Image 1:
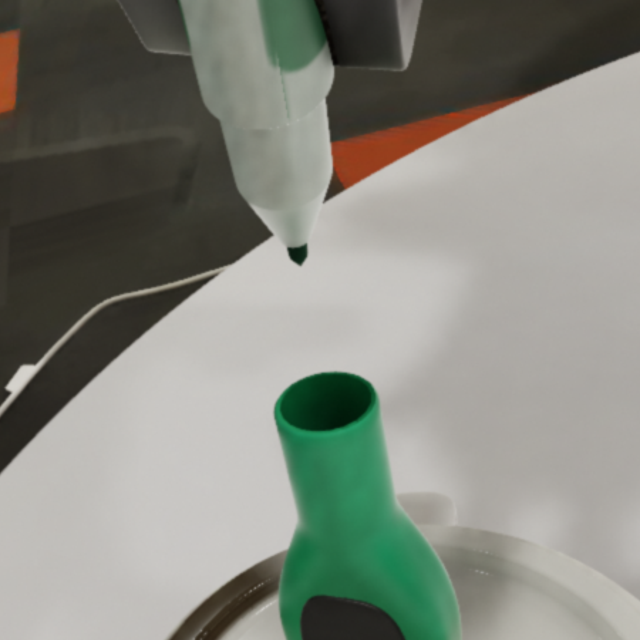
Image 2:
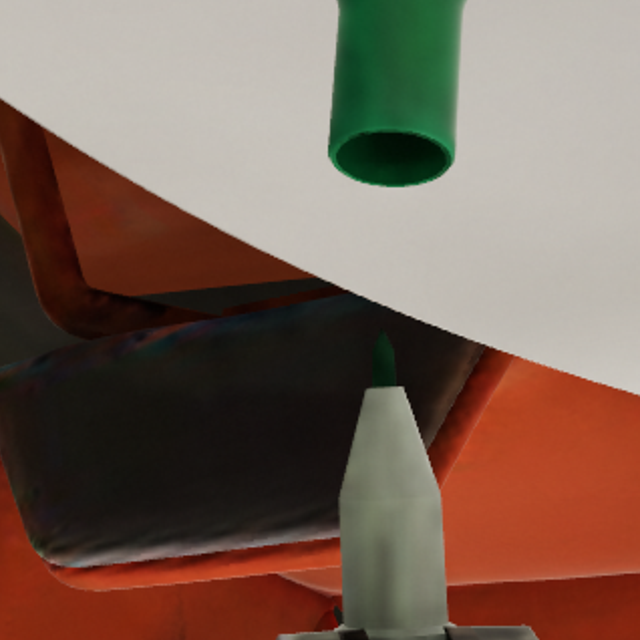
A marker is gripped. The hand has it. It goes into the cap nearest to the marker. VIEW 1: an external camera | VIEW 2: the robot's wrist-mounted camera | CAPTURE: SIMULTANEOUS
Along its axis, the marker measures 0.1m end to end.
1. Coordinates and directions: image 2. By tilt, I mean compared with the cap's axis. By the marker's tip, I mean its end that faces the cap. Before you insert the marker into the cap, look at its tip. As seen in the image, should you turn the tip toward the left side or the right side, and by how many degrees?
The right side, 6 degrees
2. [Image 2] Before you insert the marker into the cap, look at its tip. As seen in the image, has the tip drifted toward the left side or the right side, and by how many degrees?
The left side, 6 degrees
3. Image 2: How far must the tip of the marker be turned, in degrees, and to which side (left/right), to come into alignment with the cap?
6 degrees, right
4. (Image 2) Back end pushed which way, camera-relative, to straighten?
Toward the camera.
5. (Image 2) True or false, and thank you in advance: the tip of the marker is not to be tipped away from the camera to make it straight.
False
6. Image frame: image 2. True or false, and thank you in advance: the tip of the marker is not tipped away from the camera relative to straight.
True
